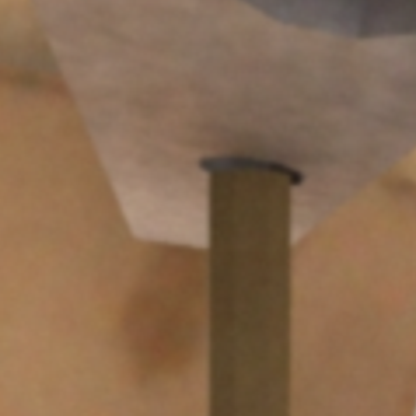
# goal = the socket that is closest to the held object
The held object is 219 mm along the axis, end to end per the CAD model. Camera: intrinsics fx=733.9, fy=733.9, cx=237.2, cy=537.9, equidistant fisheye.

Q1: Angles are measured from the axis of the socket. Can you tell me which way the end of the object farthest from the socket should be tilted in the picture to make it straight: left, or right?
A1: Left
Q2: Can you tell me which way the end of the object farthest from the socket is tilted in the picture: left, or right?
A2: Right
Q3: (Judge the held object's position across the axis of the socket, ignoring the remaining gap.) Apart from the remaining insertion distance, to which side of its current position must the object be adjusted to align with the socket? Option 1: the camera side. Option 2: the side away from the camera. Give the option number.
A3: 2
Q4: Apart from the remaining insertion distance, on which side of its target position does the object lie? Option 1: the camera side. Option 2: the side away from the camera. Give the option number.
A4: 1
